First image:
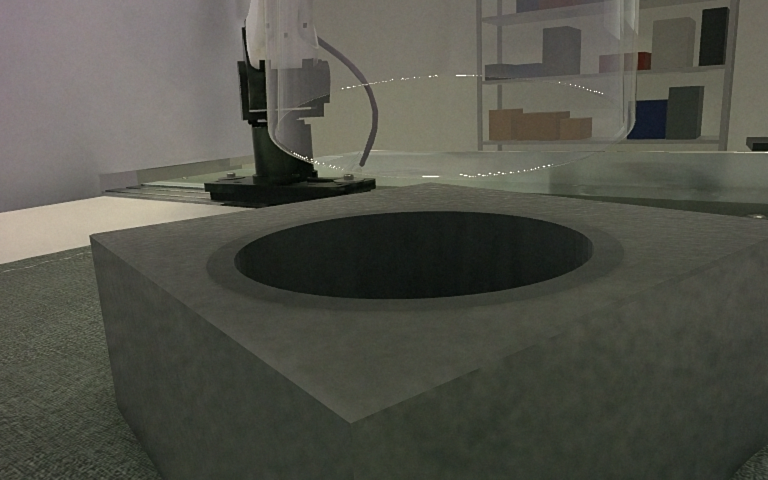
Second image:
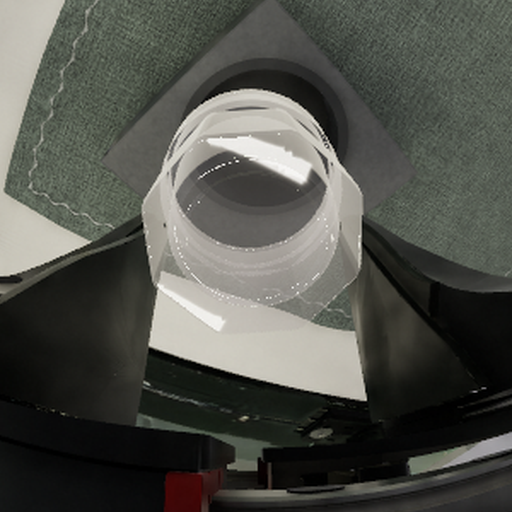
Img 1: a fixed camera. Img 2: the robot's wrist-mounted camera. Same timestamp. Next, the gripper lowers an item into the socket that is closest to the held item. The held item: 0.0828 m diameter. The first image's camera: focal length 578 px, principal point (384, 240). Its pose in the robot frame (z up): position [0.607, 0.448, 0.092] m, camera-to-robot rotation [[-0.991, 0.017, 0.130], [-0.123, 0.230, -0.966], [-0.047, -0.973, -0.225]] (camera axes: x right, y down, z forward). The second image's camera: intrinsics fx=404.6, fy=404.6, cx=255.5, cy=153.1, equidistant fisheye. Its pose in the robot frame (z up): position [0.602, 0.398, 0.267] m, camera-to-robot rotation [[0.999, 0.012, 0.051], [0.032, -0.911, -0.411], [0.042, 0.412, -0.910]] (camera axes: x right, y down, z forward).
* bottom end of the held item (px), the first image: (445, 114)
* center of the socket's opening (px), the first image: (411, 242)
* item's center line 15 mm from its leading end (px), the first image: (445, 48)
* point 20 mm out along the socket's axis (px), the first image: (408, 160)
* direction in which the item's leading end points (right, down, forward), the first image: [0.05, 0.88, 0.46]
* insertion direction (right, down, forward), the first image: [0.05, 0.97, 0.23]
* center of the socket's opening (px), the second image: (264, 142)
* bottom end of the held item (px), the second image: (250, 173)
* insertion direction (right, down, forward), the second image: [-0.04, -0.41, 0.91]
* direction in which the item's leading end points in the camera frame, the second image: [-0.03, -0.17, 0.99]
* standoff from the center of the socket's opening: 30 mm
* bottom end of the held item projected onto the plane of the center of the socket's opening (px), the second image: (248, 149)
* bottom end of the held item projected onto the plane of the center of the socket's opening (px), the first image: (448, 238)

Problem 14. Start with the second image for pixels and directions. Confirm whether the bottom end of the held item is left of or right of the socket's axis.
left

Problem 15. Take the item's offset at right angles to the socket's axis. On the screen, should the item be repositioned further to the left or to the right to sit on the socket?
It should be repositioned further to the right.

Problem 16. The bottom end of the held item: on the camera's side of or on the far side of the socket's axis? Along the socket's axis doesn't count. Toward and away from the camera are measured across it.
far side

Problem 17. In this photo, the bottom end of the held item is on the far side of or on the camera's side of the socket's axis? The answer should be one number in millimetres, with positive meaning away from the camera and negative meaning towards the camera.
3

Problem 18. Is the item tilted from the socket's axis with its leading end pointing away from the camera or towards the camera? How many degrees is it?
15° away

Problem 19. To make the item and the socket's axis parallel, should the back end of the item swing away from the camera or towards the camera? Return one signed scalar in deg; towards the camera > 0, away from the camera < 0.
-15
